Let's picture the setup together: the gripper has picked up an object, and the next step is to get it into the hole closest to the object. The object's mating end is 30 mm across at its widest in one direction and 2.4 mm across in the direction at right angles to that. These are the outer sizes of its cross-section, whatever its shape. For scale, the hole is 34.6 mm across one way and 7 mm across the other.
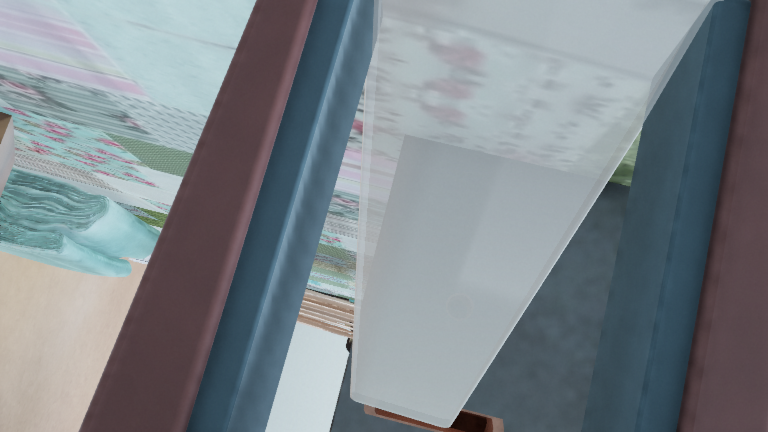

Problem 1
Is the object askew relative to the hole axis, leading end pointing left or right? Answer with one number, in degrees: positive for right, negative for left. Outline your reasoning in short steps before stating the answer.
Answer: Leading end at (399, 411)
50 mm back along its center line: (415, 361)
If it were straight, that would be at (394, 425)
The difference has a component of 20.9 px right
At about 4.38 px/mm, that's 20.9 / 4.38 = 4.8 mm
Its tail end leans asin(4.8 / 50) = 6° that way, so its leading end points left
So: -6

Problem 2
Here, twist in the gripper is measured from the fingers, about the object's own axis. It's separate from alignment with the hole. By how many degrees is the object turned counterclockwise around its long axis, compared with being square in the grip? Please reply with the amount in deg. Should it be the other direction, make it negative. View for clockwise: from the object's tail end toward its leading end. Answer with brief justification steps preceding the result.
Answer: Across its leading end, its midline runs from (352, 396) to (448, 425)
Square in the fingers, that would run from (351, 398) to (448, 424)
So it's rolled about 1° clockwise
So: -1

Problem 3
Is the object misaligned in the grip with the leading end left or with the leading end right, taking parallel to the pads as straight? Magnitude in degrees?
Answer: Left, 1°

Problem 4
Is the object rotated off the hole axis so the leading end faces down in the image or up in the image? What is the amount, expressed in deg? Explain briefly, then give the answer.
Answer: Leading end at (399, 411)
50 mm back along its center line: (415, 361)
If it were straight, that would be at (394, 425)
The difference has a component of 63.7 px up in the image
At about 4.48 px/mm, that's 63.7 / 4.48 = 14.2 mm
Its tail end leans asin(14.2 / 50) = 16° that way, so its leading end points down in the image
So: Down, 16°

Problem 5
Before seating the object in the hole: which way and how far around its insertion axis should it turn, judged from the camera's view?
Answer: counterclockwise 2°

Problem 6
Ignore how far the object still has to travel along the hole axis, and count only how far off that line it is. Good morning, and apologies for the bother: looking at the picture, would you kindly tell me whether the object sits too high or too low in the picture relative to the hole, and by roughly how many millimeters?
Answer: Too high, by 1.6 mm
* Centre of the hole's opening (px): (433, 416)
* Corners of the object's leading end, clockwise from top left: (353, 392), (449, 421), (447, 429), (351, 400)
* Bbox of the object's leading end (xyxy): [351, 392, 449, 429]
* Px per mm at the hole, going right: 3.5
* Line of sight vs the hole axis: 4°

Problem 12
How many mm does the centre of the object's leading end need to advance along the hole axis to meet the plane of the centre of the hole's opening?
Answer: Can't tell exactly when looking along the axis: about 0 to 7 mm. A look from the side would settle it.
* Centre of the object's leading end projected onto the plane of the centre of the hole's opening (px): (400, 410)
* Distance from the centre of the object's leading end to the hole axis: 9.9 mm
